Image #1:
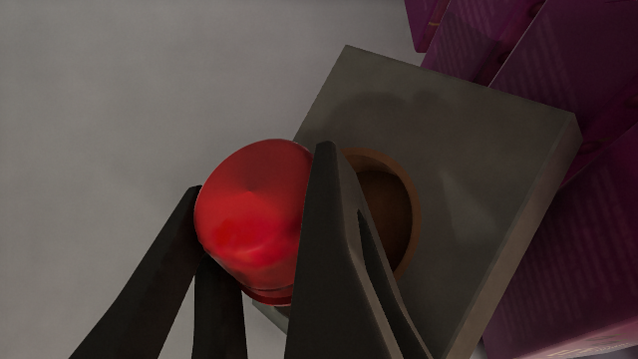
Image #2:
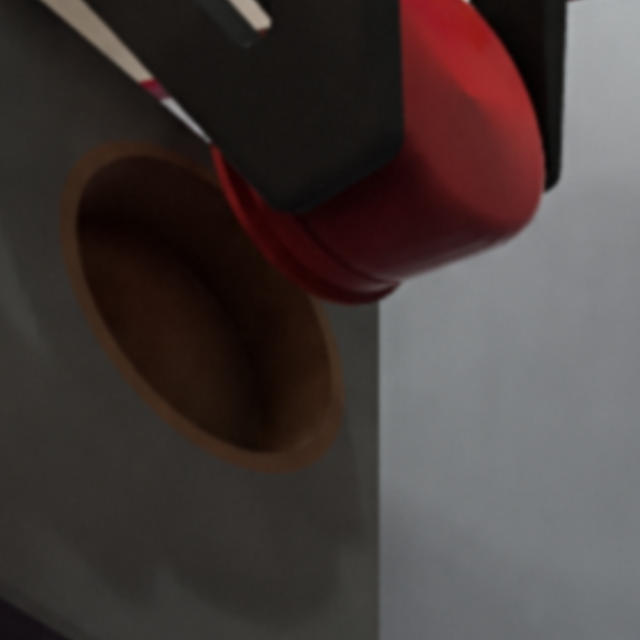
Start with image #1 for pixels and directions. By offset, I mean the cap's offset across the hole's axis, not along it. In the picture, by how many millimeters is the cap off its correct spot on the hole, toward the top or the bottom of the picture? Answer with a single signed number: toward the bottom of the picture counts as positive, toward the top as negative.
+8 mm
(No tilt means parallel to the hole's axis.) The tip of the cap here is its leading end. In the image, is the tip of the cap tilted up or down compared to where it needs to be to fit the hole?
down
